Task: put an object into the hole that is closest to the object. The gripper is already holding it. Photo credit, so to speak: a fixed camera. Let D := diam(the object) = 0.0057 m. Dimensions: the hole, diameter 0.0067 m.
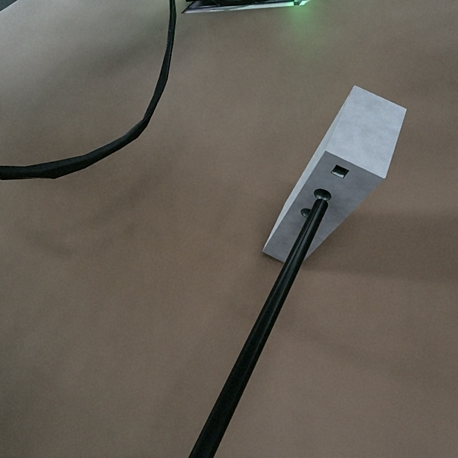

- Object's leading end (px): (321, 203)
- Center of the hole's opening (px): (322, 194)
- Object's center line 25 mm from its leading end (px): (301, 245)
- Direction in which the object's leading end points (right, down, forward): [0.46, -0.68, 0.57]
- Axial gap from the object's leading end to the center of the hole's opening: 2 mm
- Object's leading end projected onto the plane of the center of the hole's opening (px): (322, 200)

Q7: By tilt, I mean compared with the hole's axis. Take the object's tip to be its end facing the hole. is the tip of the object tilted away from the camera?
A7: yes

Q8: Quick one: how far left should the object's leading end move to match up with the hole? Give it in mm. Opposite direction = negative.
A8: 1

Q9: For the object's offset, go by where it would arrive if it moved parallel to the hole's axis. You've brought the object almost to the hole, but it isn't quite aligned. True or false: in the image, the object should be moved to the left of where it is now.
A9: True

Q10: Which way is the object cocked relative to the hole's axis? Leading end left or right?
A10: Right

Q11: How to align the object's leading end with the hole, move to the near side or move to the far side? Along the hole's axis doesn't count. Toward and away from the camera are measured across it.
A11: Near side

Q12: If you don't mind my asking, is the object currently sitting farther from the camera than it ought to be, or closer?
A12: farther
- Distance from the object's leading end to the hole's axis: 4 mm
